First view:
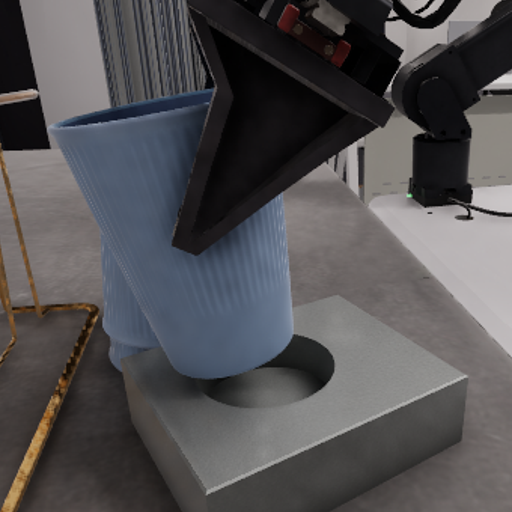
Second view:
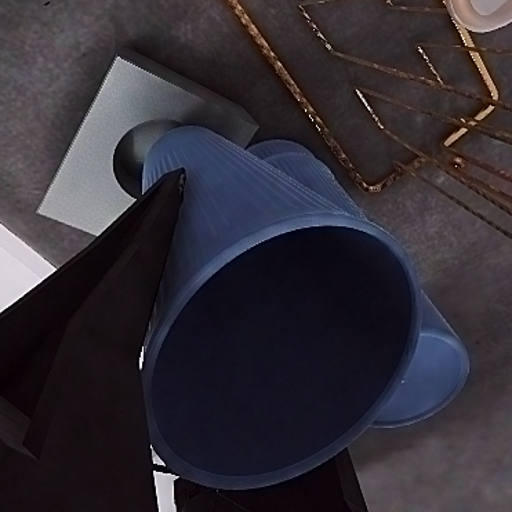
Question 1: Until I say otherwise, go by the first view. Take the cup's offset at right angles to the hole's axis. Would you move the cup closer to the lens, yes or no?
Yes
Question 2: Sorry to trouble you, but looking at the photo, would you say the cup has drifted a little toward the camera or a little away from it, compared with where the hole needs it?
away
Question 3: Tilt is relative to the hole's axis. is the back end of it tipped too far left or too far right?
left
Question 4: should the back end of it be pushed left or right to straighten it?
right
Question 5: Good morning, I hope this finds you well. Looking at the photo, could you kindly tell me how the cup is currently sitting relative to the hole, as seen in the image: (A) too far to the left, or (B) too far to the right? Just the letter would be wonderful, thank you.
A
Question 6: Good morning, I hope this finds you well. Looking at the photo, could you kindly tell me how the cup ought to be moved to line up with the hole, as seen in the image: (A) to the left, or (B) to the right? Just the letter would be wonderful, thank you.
B
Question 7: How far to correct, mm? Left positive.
-13.6 mm
